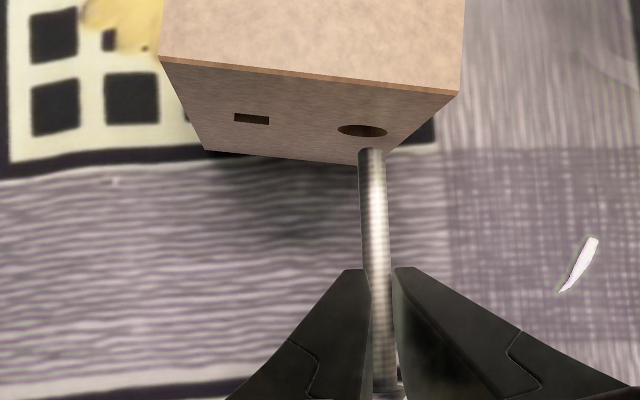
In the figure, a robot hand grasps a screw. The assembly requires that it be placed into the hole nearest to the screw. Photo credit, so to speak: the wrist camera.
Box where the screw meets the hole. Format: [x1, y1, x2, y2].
[280, 70, 510, 300]
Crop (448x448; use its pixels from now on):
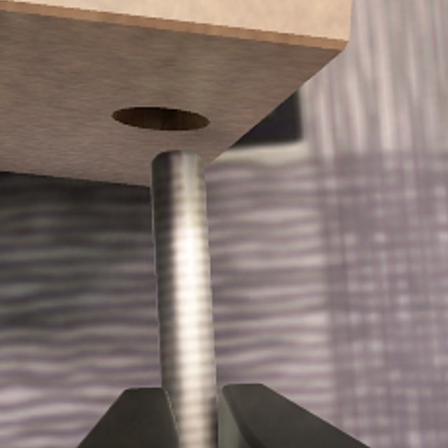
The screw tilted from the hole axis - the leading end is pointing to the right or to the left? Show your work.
Leading end at x=176, y=154
20 mm back along its center line: x=186, y=350
If it were straight, that would be at x=160, y=350
The difference has a component of 25.9 px to the right
At about 10.05 px/mm, that's 25.9 / 10.05 = 2.6 mm
Its rear end leans asin(2.6 / 20) = 7° that way, so its leading end points to the left
Final answer: Left
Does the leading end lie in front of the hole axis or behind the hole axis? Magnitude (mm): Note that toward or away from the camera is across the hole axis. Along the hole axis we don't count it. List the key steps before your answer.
Leading end at x=176, y=154, hole at x=160, y=119
Gap along the axis ≈ 2.4 mm
Pushed straight in, it lands at x=178, y=132
Its miss has a component of 11.4 px away from the viewer
Scale that way ≈ 2.26 px/mm
Offset = 11.4 / 2.26 = 5.0 mm
Final answer: 5.0 mm behind
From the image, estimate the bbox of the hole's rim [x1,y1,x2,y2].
[111, 107, 210, 130]
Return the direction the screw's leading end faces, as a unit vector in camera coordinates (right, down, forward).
[-0.04, -0.99, 0.14]
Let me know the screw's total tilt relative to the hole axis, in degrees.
8
